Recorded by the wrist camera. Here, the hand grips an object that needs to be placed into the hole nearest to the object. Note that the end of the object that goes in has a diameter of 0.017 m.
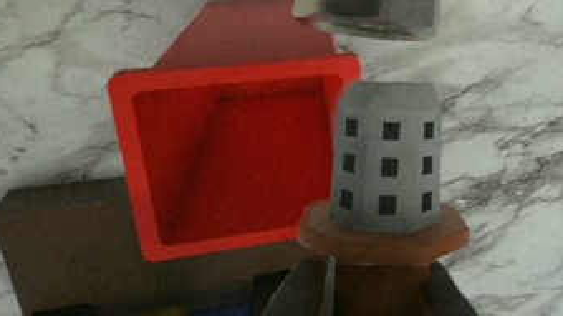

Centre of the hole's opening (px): (366, 31)
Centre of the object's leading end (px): (390, 81)
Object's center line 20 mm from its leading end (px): (384, 210)
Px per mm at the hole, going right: 5.3
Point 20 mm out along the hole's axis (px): (351, 146)
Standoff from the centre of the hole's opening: 8.5 mm
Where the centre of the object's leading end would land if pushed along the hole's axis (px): (396, 32)
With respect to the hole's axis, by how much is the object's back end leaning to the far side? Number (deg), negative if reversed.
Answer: 1
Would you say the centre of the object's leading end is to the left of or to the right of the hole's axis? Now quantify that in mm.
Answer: 5.3 mm right
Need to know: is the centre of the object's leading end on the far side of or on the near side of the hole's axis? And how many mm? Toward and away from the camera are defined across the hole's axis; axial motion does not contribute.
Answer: Can't tell exactly from this view: probably between 10.0 mm to the near side and 2.0 mm to the far side. A closer look or another angle would help.
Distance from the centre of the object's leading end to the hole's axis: 6.7 mm
